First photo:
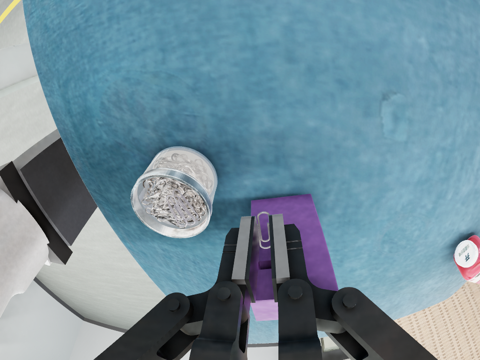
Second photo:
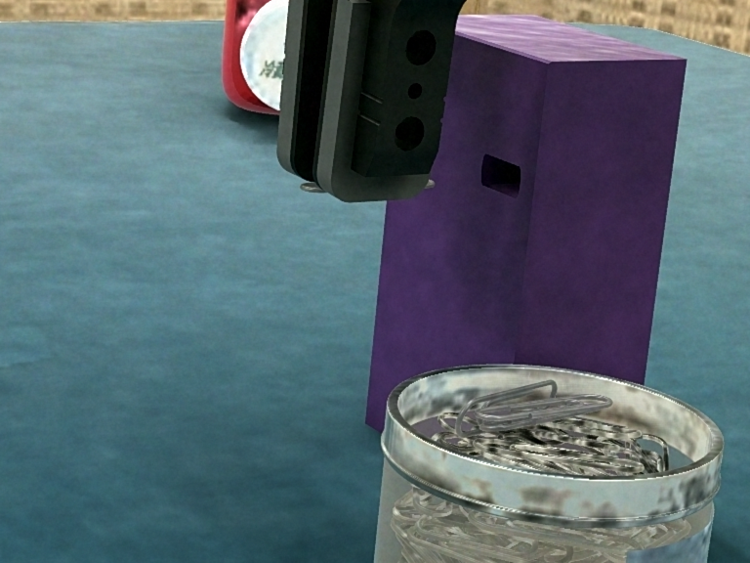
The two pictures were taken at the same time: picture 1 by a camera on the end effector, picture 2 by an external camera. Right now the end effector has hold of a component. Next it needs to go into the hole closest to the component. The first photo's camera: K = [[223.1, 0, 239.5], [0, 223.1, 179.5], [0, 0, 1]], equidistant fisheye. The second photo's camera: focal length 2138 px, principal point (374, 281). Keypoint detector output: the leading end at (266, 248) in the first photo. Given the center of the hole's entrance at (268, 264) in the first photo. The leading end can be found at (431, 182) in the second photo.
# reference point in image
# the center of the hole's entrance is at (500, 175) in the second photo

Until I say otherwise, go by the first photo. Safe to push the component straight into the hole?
No. Twist the component 3 degrees clockwise, as seen from its tail end. Then push it straight in.

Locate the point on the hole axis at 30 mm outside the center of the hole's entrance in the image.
(263, 233)

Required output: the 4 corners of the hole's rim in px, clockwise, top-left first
(257, 261), (278, 259), (278, 267), (257, 269)

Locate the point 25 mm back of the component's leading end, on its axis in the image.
(262, 217)

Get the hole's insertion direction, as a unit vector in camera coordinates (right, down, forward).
[0.17, 0.82, 0.55]

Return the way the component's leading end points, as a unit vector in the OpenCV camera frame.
[0.16, 0.82, 0.55]

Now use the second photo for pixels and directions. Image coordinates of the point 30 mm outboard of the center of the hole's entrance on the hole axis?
(373, 182)

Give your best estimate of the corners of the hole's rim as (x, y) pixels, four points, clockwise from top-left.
(483, 152), (521, 167), (518, 199), (479, 184)

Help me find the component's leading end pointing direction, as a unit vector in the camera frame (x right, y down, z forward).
[0.84, -0.07, 0.54]

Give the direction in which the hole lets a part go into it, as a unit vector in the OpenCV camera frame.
[0.84, -0.07, 0.54]

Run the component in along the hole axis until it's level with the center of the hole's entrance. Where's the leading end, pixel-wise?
(498, 178)

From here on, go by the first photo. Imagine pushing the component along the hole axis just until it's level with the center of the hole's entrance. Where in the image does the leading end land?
(268, 263)

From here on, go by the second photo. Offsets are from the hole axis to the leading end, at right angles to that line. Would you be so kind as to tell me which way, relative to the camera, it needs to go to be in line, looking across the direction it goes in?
Toward the camera

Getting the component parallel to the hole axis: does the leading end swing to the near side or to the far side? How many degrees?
0 degrees
